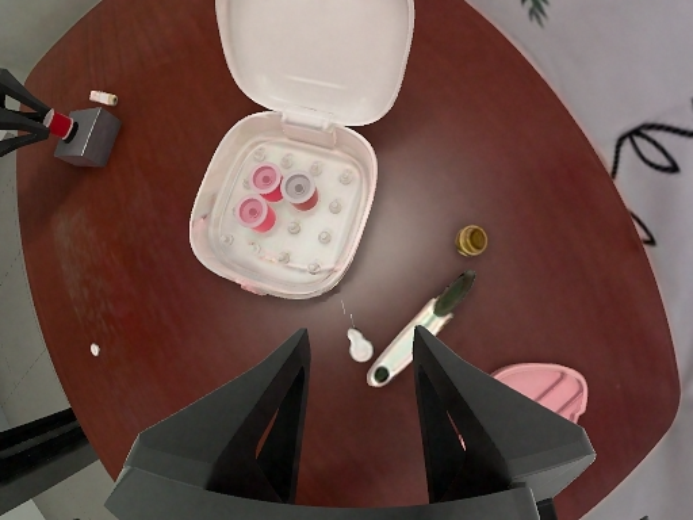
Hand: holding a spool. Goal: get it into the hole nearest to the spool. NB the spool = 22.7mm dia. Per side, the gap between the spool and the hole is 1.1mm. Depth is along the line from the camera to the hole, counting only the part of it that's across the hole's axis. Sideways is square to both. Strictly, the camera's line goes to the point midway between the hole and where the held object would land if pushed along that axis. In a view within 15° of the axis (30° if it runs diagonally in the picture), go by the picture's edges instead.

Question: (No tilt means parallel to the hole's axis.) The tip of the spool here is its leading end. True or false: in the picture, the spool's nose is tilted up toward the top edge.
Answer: True

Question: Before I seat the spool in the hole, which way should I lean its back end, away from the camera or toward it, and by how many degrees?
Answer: Toward the camera, by 7 degrees.

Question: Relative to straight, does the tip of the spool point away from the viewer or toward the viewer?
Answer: toward
